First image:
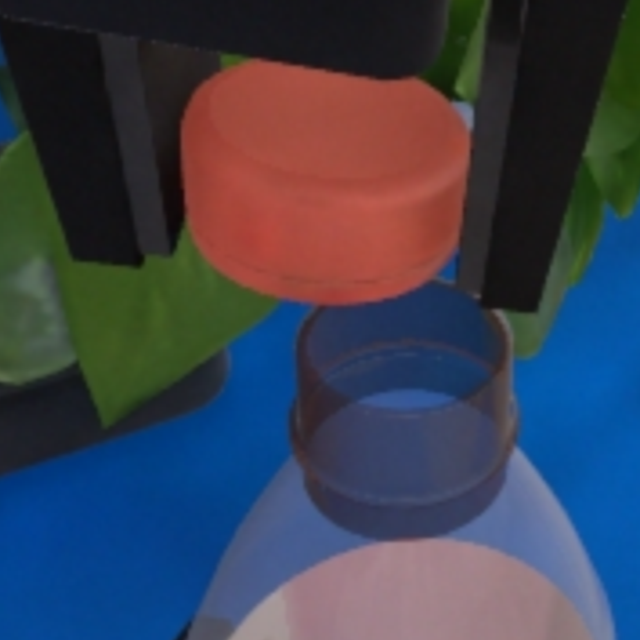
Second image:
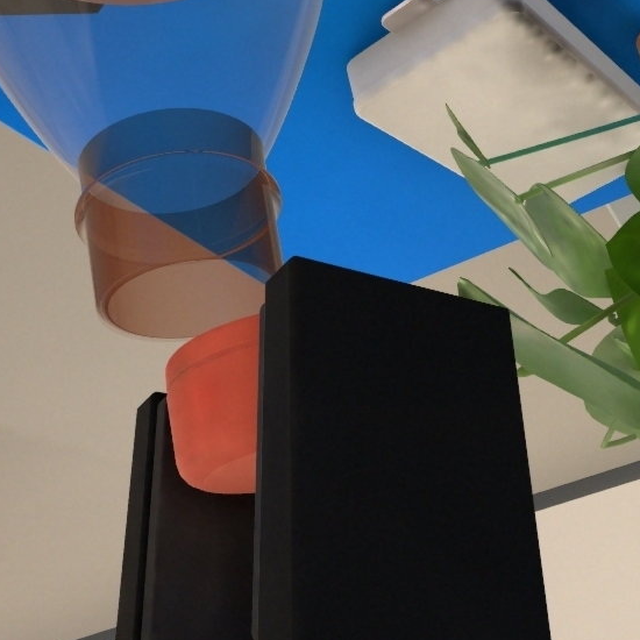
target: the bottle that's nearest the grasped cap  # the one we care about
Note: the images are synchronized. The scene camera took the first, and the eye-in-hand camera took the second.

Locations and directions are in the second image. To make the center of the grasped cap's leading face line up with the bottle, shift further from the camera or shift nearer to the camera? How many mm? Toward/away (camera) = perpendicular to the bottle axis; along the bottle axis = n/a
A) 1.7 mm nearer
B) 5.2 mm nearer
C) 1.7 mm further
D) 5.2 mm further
D
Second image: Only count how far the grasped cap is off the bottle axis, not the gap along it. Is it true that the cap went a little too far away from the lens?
No
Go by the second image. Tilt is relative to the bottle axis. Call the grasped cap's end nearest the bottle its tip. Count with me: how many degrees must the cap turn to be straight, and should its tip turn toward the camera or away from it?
4 degrees, away from the camera.
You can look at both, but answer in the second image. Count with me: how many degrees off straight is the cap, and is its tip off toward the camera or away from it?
4 degrees, toward the camera.
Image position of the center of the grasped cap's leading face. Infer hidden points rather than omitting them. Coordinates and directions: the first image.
(329, 225)
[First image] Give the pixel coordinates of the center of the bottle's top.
(407, 340)
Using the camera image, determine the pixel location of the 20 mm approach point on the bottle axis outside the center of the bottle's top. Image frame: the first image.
(407, 208)
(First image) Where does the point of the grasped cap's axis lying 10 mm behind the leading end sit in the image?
(332, 152)
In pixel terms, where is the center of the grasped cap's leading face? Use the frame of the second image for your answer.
(282, 349)
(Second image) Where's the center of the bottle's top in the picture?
(193, 301)
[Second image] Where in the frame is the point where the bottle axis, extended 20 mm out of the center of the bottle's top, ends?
(214, 442)
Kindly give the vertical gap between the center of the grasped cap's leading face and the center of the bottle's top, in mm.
11.3 mm
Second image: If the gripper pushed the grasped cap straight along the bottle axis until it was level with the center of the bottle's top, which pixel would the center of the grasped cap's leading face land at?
(268, 271)
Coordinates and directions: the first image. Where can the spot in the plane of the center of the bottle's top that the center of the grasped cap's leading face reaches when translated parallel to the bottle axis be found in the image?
(334, 297)
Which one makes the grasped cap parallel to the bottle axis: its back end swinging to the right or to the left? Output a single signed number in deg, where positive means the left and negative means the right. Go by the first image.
4
